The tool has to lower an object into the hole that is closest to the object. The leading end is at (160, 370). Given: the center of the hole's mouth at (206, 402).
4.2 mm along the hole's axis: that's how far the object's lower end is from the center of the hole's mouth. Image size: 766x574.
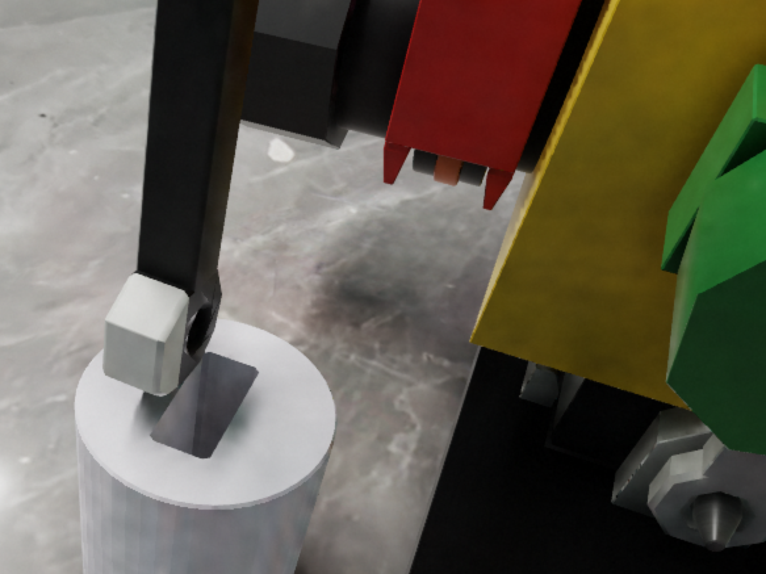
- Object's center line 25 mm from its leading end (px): (175, 233)
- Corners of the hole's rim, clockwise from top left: (204, 349), (261, 369), (208, 461), (147, 438)
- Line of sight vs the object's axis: 52°
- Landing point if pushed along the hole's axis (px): (159, 388)
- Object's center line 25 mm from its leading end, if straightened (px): (167, 242)
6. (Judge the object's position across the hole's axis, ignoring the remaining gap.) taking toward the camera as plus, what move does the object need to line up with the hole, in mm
+2 mm
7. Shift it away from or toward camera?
Toward
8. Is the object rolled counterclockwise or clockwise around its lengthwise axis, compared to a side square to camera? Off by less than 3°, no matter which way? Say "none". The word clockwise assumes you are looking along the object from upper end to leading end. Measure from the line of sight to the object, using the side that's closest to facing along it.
Clockwise
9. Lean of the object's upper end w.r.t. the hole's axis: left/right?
Right
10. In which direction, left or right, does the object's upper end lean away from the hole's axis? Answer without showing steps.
Right
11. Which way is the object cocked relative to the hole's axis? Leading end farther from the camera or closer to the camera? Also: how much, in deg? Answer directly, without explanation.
6° closer
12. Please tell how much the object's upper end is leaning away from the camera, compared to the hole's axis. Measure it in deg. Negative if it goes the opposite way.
6
